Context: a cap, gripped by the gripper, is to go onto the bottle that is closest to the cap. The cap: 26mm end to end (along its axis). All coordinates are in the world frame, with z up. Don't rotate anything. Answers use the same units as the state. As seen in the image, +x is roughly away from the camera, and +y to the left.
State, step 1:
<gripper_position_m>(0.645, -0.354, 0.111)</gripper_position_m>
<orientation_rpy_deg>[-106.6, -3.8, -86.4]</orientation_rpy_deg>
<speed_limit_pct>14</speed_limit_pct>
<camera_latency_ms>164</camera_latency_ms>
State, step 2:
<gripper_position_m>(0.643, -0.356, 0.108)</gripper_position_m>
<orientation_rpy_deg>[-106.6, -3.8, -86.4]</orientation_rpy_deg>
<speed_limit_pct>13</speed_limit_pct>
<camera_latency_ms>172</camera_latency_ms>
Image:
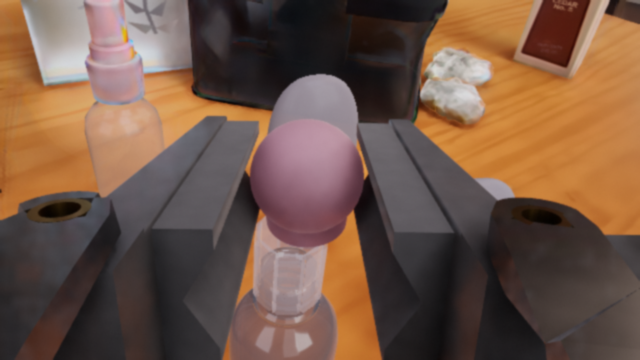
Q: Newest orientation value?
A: [-106.6, -3.8, -86.4]

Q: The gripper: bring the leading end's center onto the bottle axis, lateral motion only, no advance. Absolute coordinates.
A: (0.642, -0.353, 0.108)

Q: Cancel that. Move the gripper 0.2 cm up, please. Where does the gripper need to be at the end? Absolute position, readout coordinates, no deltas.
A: (0.643, -0.356, 0.110)
